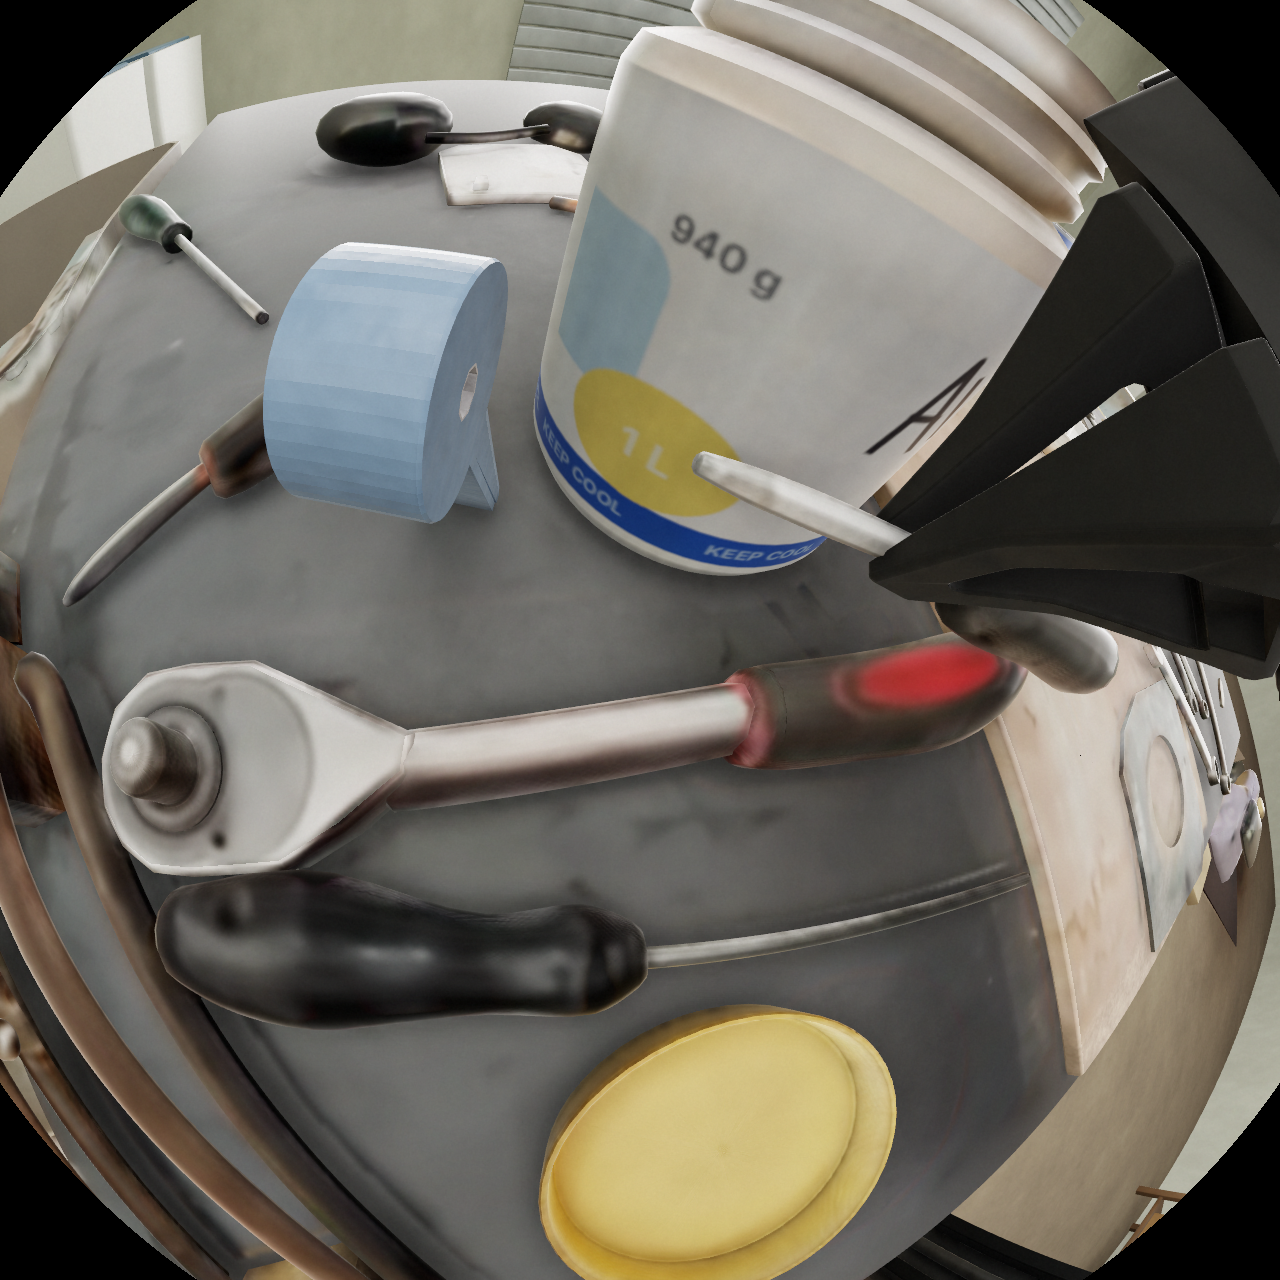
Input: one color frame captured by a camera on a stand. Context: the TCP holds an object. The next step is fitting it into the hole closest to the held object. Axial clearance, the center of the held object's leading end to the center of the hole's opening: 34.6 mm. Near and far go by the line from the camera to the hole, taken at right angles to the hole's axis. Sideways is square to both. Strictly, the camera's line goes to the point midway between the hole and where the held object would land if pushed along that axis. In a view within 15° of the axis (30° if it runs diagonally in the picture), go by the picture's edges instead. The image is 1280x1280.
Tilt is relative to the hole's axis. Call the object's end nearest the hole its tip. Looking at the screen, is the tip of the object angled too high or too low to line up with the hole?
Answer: Too high

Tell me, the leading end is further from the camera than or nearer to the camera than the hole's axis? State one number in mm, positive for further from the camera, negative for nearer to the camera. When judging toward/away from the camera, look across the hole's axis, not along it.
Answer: 1

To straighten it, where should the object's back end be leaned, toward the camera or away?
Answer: It should be leaned toward the camera.

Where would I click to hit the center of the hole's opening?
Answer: [468, 392]

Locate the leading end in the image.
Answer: [695, 461]

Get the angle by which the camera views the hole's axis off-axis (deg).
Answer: 78°

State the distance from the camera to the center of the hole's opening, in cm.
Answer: 8.0 cm

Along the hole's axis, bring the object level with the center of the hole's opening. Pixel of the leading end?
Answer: [467, 404]

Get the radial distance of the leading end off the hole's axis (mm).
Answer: 2 mm
